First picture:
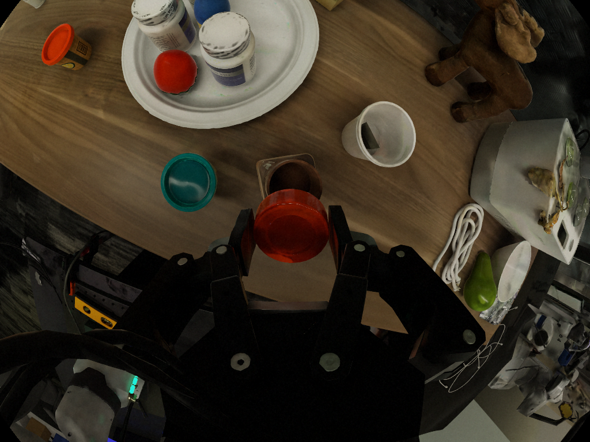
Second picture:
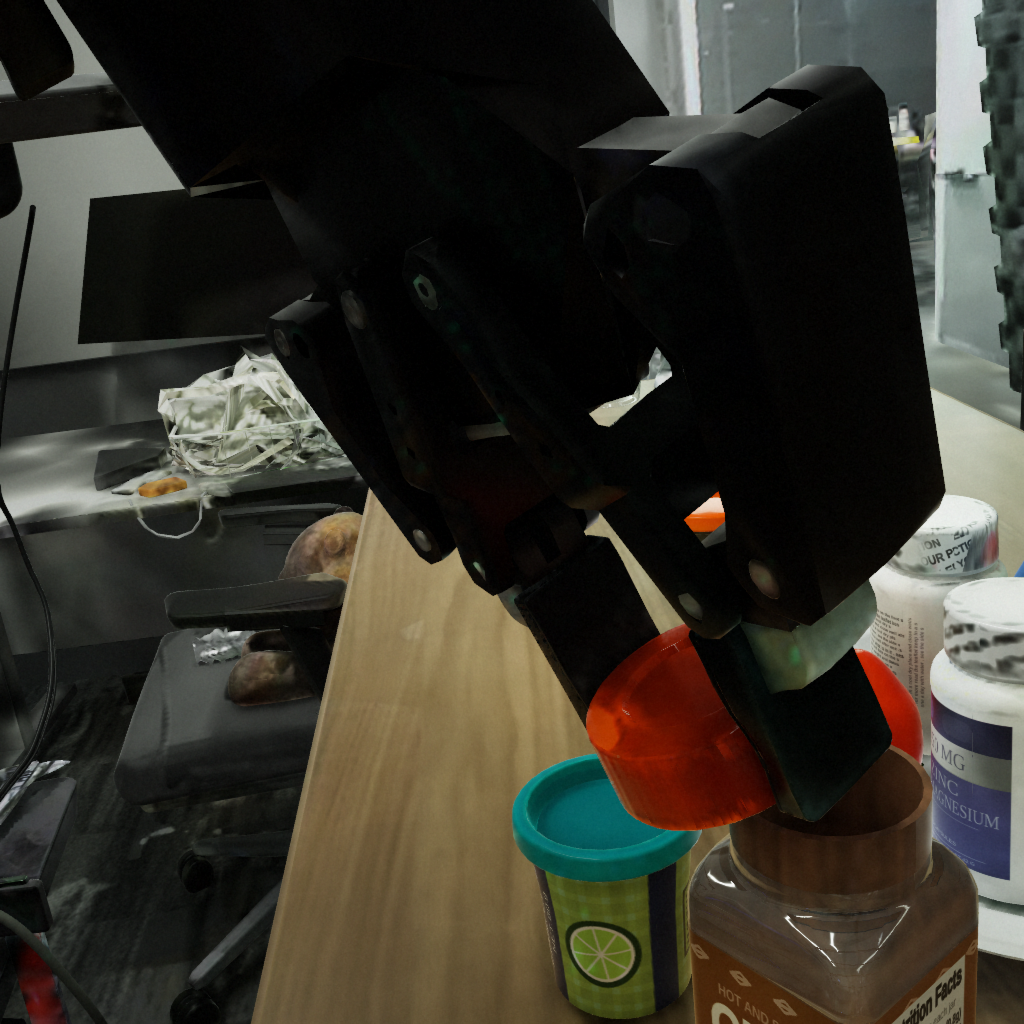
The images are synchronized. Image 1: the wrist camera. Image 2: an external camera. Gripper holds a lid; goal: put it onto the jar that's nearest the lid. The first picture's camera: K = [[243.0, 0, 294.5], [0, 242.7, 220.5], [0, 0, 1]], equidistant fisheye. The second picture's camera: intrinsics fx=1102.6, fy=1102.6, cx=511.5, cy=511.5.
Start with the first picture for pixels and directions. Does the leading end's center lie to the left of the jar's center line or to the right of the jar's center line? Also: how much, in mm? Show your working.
Leading end at (291, 221), jar at (295, 187)
Gap along the axis ≈ 13.2 mm
Pushed straight on, it lands at (288, 216)
Its miss has a component of 6.9 px left
Scale that way ≈ 1.5 px/mm
Offset = 6.9 / 1.5 = 4.6 mm
Final answer: 4.6 mm left

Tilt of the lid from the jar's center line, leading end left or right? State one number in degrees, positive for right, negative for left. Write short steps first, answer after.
Leading end at (291, 221)
10 mm back along its center line: (291, 230)
If it were straight, that would be at (294, 225)
The difference has a component of 2.9 px left
At about 1.71 px/mm, that's 2.9 / 1.71 = 1.7 mm
Its rear end leans asin(1.7 / 10) = 10° that way, so its leading end points right
Final answer: 10

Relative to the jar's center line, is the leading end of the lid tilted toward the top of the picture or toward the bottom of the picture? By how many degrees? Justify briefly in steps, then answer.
Leading end at (291, 221)
10 mm back along its center line: (291, 230)
If it were straight, that would be at (294, 225)
The difference has a component of 5.2 px toward the bottom of the picture
At about 1.66 px/mm, that's 5.2 / 1.66 = 3.1 mm
Its rear end leans asin(3.1 / 10) = 18° that way, so its leading end points toward the top of the picture
Final answer: 18° up

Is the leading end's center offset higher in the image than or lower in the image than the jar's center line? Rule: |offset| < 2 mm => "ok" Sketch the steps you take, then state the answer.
Leading end at (291, 221), jar at (295, 187)
Gap along the axis ≈ 13.2 mm
Pushed straight on, it lands at (288, 216)
Its miss has a component of 28.2 px toward the bottom of the picture
Scale that way ≈ 1.49 px/mm
Offset = 28.2 / 1.49 = 18.9 mm
Final answer: lower

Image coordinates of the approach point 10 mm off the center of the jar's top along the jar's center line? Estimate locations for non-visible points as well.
(298, 189)

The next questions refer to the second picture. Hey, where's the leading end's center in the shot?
(728, 743)

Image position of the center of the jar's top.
(827, 781)

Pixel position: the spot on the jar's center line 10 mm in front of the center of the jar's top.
(826, 734)

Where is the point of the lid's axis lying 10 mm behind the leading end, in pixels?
(705, 699)

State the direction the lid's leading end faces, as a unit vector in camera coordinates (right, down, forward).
[0.46, 0.84, 0.29]

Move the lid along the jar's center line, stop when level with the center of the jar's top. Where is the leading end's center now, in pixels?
(732, 807)
